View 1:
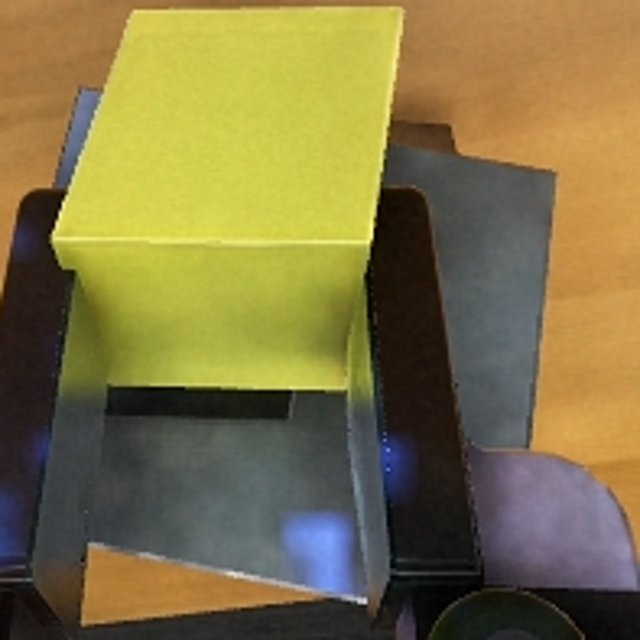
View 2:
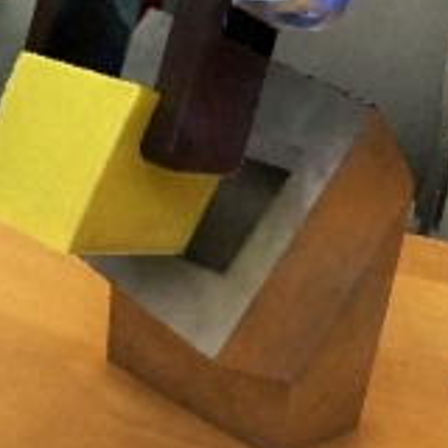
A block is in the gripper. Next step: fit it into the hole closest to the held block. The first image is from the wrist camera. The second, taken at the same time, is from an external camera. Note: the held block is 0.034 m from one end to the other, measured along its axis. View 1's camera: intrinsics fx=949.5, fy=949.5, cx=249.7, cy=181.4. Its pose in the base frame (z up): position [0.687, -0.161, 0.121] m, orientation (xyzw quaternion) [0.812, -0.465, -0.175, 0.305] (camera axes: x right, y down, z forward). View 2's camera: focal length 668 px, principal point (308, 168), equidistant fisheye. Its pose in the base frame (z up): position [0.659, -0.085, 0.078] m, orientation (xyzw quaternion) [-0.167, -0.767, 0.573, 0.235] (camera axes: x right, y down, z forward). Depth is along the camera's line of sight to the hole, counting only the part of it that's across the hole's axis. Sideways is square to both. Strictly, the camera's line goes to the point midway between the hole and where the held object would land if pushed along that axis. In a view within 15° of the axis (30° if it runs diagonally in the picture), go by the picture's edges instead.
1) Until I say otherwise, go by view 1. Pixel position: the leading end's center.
(249, 282)

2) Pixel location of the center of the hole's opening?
(197, 300)

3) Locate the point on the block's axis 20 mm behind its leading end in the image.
(244, 193)

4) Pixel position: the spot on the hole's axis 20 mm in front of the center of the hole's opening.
(187, 264)

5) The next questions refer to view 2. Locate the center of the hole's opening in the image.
(203, 191)

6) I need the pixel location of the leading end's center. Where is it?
(158, 172)

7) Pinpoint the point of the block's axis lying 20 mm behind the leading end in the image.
(94, 160)

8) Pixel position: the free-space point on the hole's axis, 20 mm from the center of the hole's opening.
(154, 152)

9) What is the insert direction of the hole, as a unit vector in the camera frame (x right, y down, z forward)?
[0.30, 0.37, 0.88]

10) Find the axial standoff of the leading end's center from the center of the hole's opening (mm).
7.4

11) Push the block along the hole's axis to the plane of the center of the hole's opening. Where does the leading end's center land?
(176, 185)

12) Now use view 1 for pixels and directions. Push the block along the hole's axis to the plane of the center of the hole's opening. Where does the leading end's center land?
(249, 294)

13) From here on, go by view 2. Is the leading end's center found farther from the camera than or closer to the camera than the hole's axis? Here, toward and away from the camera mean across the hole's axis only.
Farther

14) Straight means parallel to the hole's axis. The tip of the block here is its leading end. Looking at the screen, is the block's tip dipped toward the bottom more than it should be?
No

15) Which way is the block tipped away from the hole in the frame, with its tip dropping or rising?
rising
